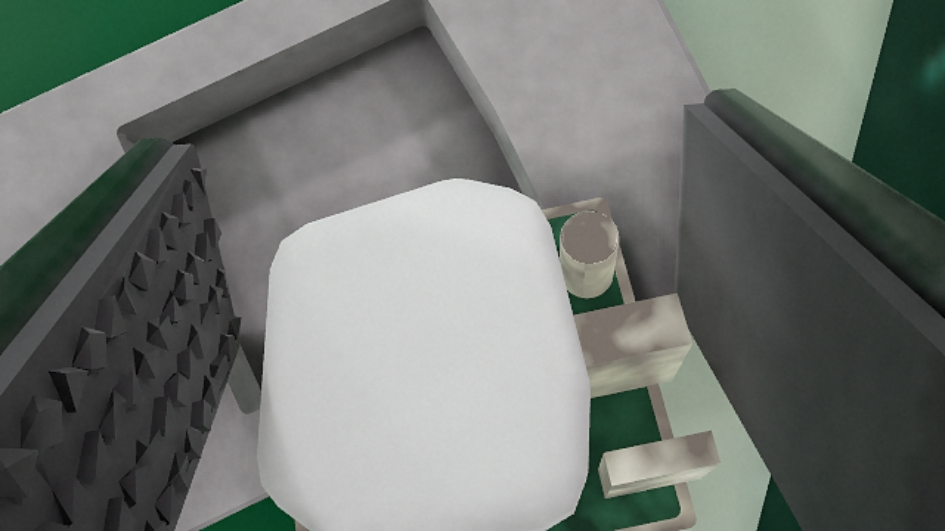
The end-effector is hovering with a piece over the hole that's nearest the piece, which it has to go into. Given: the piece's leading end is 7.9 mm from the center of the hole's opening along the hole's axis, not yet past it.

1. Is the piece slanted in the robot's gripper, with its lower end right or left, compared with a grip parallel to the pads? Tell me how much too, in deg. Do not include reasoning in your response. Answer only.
5° right

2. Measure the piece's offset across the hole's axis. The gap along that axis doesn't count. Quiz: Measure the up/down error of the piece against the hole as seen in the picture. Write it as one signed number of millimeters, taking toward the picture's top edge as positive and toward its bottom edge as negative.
-23.6 mm

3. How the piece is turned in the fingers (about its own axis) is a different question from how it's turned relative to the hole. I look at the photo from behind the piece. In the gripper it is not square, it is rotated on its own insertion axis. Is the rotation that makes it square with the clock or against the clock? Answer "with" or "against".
with

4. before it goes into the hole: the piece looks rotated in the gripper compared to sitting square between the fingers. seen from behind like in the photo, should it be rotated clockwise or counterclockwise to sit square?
clockwise

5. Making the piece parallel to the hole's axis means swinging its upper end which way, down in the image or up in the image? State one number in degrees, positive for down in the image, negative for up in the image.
16

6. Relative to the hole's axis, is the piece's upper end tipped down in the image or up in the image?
Up

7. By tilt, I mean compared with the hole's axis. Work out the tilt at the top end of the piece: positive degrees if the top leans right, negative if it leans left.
-5°

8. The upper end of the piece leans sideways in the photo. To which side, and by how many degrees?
Left, 5°

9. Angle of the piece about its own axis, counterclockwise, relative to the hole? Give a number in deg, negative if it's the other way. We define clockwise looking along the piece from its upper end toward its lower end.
-14
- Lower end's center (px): (473, 389)
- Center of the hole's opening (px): (339, 193)
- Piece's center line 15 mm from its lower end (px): (458, 354)
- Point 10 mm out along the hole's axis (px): (324, 178)
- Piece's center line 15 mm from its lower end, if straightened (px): (472, 398)
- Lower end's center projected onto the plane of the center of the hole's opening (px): (474, 385)
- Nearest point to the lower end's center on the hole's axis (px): (328, 181)
